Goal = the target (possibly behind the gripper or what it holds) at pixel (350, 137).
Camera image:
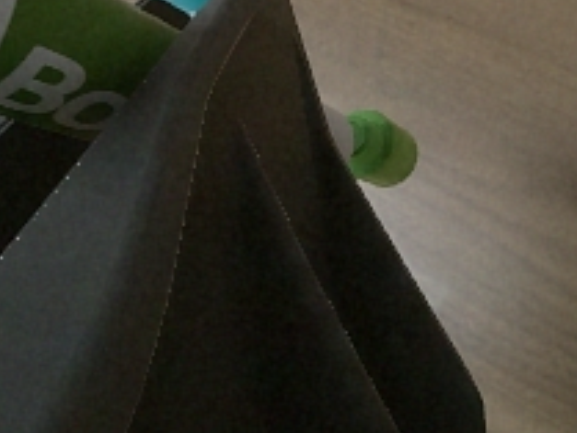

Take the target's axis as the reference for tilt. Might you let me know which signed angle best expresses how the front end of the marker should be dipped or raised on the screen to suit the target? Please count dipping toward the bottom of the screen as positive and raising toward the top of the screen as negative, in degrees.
+3.2°

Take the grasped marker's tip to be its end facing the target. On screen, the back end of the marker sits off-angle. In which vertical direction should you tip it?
Up

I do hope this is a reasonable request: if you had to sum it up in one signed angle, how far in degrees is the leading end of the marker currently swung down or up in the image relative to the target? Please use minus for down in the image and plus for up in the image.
+3.2°

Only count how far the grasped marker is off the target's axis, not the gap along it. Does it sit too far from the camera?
Yes.

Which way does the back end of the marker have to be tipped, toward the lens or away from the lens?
Away from the lens

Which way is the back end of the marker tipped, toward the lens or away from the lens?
Toward the lens

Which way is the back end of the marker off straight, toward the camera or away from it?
Toward the camera, by 2.7°.

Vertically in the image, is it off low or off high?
Low

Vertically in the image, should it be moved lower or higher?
Higher

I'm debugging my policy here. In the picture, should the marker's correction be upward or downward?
Upward
